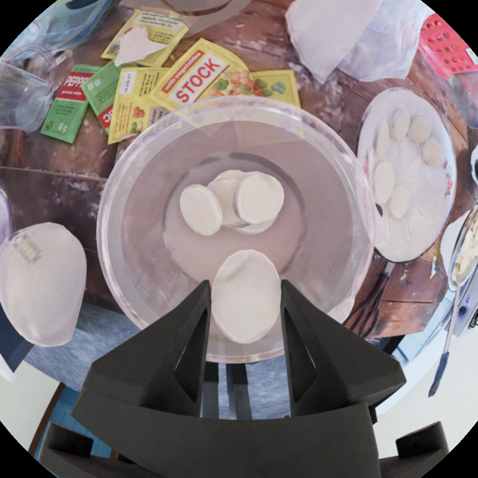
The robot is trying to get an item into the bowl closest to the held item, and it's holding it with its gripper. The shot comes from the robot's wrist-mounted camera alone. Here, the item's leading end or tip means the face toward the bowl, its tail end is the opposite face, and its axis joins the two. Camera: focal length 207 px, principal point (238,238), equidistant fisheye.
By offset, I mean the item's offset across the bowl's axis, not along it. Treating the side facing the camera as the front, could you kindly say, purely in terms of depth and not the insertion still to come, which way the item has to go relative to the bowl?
Toward the front

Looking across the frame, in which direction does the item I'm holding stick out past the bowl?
To the left.

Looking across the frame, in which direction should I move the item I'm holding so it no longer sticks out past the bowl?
To the right.

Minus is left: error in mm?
-4.9 mm

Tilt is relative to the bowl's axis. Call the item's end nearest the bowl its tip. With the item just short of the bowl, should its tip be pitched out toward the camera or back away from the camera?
Out toward the camera

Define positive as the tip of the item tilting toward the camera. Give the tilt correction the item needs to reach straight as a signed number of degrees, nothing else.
7

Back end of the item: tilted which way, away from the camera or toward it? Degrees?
Toward the camera, 7°

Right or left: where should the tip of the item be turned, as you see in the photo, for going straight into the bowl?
left
